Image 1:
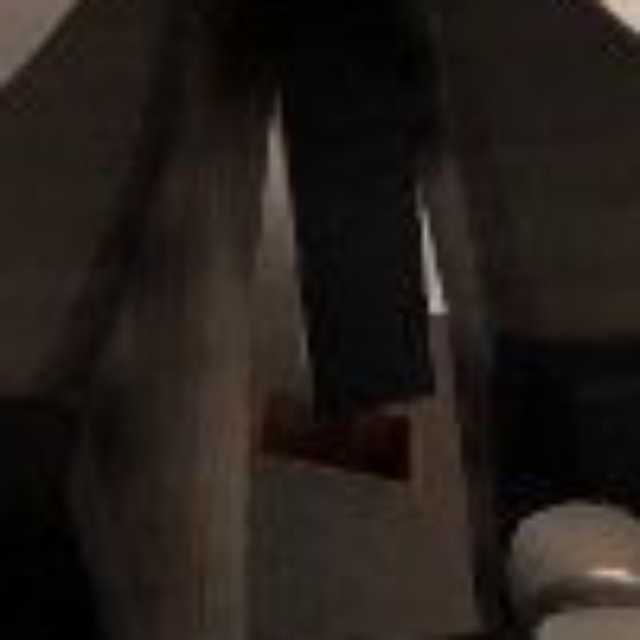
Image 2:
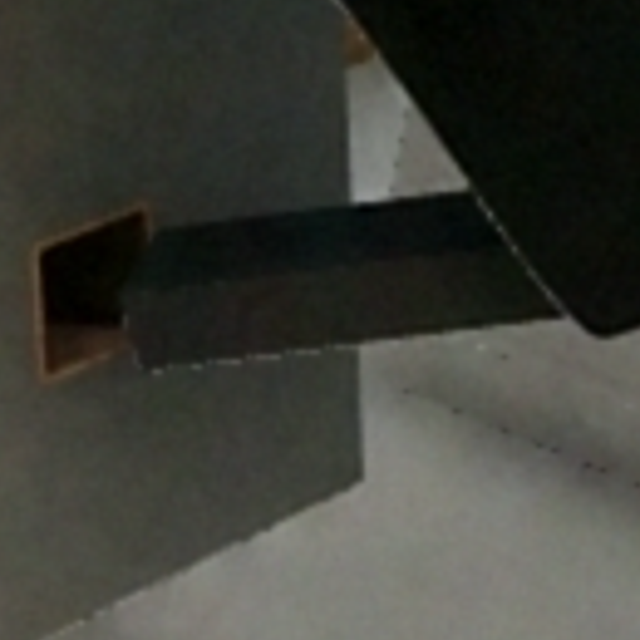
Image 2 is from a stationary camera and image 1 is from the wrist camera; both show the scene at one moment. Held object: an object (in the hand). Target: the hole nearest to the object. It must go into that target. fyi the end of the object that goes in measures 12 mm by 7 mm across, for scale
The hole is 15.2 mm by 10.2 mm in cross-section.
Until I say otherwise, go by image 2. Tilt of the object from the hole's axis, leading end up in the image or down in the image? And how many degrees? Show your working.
Leading end at [147, 300]
20 mm back along its center line: [390, 269]
If it were straight, that would be at [368, 322]
The difference has a component of 55.0 px up in the image
At about 12.9 px/mm, that's 55.0 / 12.9 = 4.3 mm
Its rear end leans asin(4.3 / 20) = 12° that way, so its leading end points down in the image
Answer: down, 12°
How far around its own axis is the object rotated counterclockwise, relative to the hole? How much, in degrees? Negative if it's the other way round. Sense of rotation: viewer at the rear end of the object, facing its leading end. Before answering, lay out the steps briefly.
Across its leading end, its midline runs from [136, 260] to [158, 340]
Matched to the hole, that would run from [139, 257] to [155, 343]
So it's rolled about 13° counterclockwise
Answer: 13
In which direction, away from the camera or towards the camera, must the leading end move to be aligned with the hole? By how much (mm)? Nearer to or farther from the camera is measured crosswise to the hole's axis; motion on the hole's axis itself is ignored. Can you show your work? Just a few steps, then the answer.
Image 2: leading end at [147, 300], hole at [95, 291]
Image 1: leading end at [369, 384], hole at [336, 434]
Let g be the gap along the axis, d the offset away from image 2's camera, and s the offset downward in image 2
s ≈ 0.3 mm
In image 2 it looks 4.1 mm out along the axis: 0.84 g + 0.54 d = 4.1
In image 1 it looks 2.2 mm across the axis (right is positive): -0.98 d + 0.2 s = 2.2
Solving: g = 6.3 mm, d = -2.2 mm
Answer: away, 2.2 mm
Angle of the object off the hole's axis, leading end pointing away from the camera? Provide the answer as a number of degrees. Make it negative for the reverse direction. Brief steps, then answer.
If it were straight, the object would be seen about 58° from end-on
It's seen about 70° from end-on
Its rear end leans 70 - 58 = 12° away from the camera, so its leading end points towards the camera
Answer: -12
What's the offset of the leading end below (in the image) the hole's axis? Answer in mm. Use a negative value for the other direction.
0.3
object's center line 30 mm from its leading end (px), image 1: [342, 115]
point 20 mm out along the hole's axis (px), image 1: [371, 249]
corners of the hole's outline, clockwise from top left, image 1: [266, 388], [410, 417], [413, 484], [256, 453]
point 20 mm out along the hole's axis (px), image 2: [313, 313]
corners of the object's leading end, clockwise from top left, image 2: [156, 227], [178, 306], [138, 374], [115, 294]
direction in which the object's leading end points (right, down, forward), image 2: [-0.98, 0.13, 0.18]
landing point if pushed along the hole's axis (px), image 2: [80, 293]
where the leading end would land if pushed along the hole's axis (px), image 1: [358, 441]
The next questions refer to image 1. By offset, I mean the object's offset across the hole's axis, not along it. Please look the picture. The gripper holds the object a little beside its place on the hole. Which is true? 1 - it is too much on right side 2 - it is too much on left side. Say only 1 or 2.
1
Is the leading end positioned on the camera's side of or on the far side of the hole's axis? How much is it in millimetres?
camera's side, 0.1 mm
